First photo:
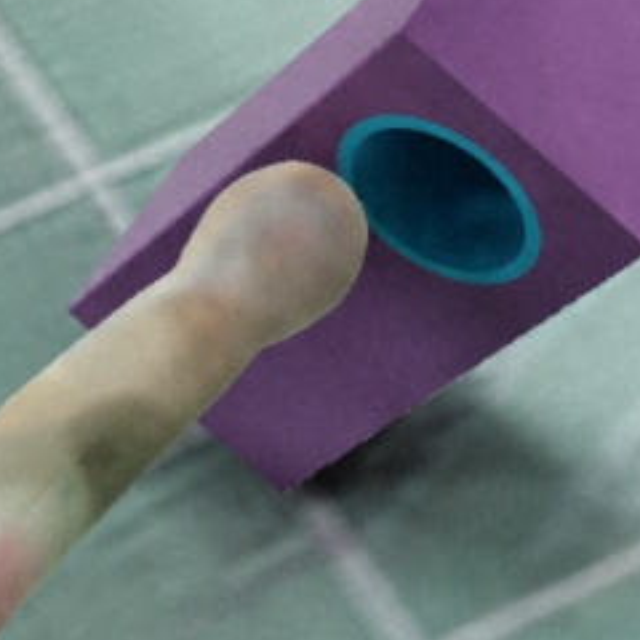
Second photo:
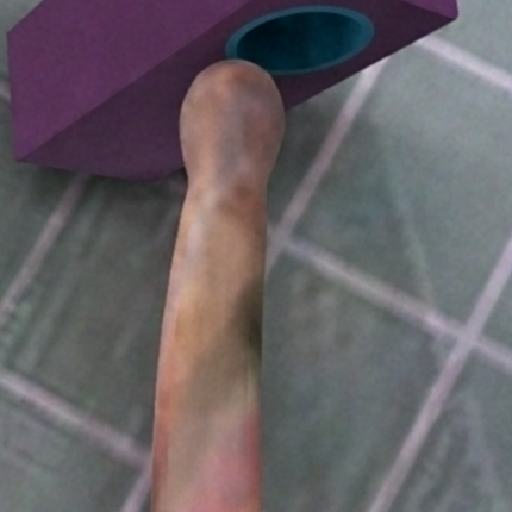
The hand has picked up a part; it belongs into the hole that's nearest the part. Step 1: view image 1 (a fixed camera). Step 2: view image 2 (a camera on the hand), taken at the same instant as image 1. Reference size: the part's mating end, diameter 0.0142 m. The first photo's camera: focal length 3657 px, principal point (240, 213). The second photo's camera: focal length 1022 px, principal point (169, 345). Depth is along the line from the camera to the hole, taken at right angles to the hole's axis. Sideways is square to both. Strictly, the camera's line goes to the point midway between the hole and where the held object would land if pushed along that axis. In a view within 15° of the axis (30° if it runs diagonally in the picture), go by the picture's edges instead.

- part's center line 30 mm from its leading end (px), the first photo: (133, 405)
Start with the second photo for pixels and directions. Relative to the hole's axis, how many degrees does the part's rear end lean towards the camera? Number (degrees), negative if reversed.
2
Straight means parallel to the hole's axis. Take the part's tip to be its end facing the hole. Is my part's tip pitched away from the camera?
Yes.
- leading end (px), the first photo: (336, 190)
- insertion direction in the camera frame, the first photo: [0.49, -0.67, 0.56]
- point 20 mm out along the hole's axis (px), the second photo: (315, 182)
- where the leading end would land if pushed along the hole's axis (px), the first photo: (347, 174)
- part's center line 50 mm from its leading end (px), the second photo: (227, 428)
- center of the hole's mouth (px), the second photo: (299, 42)
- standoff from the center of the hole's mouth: 2.1 mm
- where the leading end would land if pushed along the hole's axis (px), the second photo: (232, 49)
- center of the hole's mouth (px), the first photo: (437, 200)
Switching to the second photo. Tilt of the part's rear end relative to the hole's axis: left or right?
left
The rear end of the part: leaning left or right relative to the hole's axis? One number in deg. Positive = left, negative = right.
6
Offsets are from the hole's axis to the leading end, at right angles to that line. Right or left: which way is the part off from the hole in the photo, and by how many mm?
Left, 9.1 mm
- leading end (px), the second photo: (234, 64)
